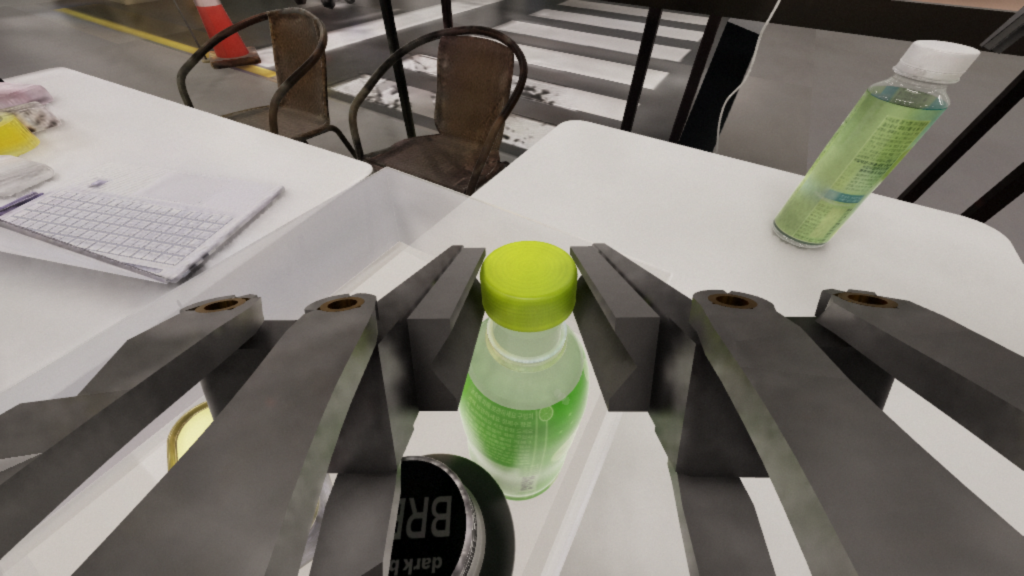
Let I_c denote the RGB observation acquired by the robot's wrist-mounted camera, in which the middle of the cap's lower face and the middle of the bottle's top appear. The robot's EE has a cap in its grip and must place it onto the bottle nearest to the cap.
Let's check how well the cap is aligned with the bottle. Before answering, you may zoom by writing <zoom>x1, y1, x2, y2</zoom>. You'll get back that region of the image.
<zoom>460, 250, 610, 400</zoom>
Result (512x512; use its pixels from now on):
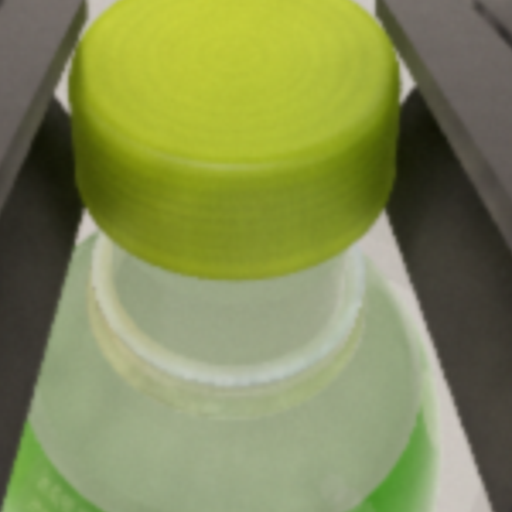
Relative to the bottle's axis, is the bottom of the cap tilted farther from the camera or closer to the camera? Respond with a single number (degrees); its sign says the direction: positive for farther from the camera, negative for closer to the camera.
-6
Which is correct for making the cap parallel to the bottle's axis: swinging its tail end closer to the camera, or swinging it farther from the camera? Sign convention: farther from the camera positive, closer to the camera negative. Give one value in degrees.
-6
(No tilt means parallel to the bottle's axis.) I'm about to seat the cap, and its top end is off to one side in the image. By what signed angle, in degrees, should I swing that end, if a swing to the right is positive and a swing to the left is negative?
4°
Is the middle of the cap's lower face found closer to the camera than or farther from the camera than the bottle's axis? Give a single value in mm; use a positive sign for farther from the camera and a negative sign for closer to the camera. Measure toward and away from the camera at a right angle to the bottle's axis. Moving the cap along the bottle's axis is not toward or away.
-3
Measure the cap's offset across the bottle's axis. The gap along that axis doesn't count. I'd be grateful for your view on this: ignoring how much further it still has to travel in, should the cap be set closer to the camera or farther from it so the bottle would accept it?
farther
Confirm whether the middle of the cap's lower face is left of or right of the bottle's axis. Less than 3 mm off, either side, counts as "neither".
neither
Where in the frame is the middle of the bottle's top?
[233, 200]
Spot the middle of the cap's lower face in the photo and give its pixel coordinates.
[234, 160]
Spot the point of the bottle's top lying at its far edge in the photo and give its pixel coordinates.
[241, 109]
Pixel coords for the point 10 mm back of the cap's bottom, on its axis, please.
[233, 80]
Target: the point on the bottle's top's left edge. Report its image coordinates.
[109, 189]
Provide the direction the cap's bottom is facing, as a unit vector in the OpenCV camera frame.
[0.04, 0.74, 0.67]
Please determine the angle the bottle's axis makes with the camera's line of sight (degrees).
39°
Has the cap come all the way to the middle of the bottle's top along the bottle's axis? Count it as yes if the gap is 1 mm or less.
no
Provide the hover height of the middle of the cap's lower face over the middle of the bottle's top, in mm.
9 mm
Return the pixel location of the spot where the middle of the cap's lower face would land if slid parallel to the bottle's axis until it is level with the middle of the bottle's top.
[229, 220]
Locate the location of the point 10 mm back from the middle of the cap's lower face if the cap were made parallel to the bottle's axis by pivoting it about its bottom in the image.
[239, 88]
